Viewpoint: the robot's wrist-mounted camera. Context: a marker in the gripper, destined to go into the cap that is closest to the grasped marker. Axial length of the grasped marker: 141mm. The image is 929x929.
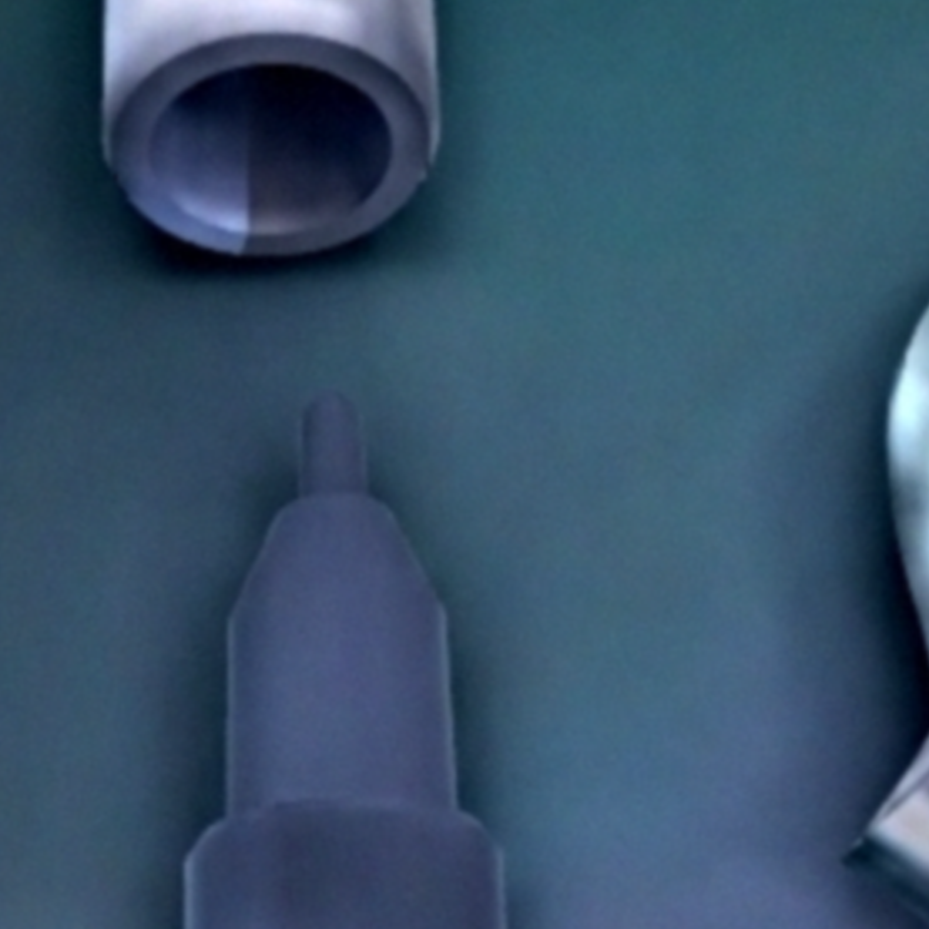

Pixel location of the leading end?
(329, 389)
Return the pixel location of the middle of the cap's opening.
(270, 155)
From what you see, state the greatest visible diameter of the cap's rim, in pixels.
245
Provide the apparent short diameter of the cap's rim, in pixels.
170
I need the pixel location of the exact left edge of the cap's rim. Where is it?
(148, 159)
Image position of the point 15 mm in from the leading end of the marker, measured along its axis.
(338, 698)
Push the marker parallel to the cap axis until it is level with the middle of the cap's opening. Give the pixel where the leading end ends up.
(326, 183)
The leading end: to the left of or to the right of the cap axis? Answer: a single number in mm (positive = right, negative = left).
3
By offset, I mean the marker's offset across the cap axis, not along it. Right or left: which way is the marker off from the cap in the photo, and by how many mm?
Right, 3 mm
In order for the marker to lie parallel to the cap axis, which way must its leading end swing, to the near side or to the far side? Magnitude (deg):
1° to the near side
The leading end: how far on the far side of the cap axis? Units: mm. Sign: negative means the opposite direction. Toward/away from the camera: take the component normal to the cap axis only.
2
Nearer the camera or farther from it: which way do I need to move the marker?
Nearer the camera.
